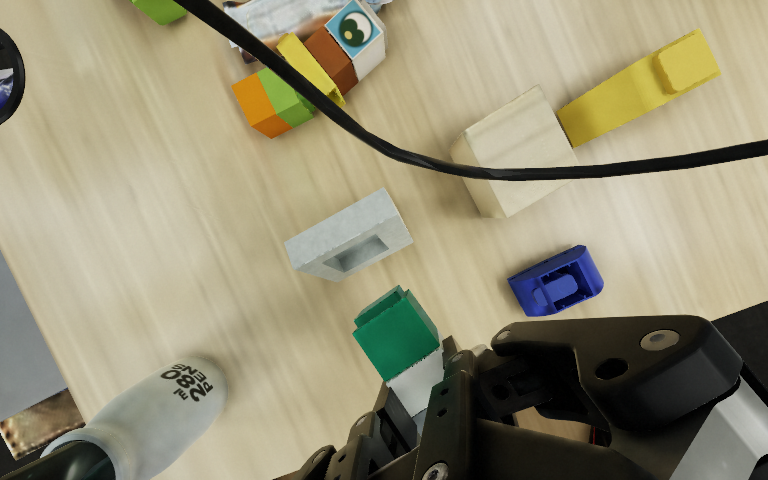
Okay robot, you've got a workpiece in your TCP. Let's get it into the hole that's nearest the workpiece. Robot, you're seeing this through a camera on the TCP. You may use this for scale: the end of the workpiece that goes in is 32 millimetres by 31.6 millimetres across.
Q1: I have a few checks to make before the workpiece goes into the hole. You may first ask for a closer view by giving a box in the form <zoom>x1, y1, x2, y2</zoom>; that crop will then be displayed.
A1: <zoom>210, 120, 500, 410</zoom>
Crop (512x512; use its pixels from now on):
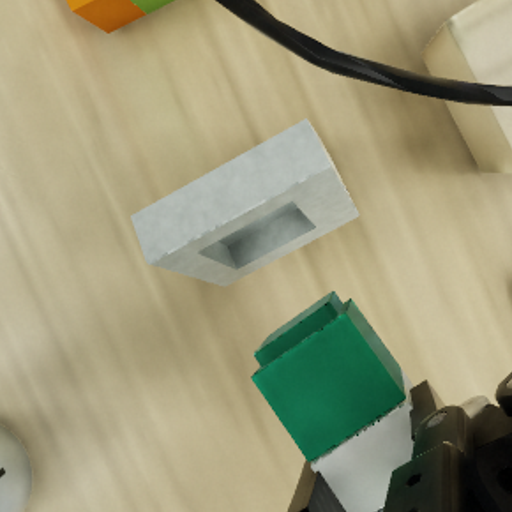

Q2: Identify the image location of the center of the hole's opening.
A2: (261, 239)

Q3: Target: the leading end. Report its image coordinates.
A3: (295, 320)

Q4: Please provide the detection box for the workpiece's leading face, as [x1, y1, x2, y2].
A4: [249, 288, 335, 356]

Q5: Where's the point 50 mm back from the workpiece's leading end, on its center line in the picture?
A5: (393, 462)

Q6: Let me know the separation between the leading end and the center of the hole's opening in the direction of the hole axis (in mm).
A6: 33.1 mm

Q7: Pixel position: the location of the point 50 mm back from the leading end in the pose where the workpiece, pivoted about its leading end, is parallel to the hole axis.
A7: (371, 492)

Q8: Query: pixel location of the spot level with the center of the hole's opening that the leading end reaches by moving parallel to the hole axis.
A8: (254, 226)

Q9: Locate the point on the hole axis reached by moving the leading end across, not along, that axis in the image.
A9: (299, 326)

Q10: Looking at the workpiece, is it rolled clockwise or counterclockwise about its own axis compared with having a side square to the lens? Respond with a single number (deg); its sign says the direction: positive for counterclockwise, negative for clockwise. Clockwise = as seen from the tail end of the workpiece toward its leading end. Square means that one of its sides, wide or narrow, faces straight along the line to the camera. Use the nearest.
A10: 14

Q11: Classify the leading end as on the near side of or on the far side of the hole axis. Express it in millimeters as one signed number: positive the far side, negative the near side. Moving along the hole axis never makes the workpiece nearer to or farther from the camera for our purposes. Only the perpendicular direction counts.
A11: -14.0

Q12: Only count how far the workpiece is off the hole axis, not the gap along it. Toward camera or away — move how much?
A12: 14.0 mm away from the camera.

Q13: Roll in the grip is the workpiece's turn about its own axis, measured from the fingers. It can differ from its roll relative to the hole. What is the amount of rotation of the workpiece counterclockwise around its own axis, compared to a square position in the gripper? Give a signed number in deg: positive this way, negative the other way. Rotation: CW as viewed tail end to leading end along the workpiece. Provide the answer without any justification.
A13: 1

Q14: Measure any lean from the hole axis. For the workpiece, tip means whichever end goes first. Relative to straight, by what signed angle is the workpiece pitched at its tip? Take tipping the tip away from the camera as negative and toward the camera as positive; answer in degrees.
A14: +14°

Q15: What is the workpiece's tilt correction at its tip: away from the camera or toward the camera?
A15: The tip needs 14° away from the camera.

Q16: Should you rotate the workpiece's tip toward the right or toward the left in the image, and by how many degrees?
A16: Toward the right, 11°

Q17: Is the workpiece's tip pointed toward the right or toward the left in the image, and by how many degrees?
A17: Toward the left, 11°
